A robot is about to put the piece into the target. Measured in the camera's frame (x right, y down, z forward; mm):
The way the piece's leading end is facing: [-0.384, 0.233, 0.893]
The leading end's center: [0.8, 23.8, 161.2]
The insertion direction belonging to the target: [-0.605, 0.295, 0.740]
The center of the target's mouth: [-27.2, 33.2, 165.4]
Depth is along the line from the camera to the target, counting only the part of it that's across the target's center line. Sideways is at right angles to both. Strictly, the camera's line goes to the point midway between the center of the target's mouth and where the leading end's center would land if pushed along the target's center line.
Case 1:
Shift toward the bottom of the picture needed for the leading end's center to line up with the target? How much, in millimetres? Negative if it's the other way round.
0.3
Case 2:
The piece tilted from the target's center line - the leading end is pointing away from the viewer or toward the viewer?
away
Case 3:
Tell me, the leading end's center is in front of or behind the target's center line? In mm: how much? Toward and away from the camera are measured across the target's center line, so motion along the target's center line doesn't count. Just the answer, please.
19.2 mm behind
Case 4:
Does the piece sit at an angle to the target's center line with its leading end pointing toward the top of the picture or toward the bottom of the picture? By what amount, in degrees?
1 degree up
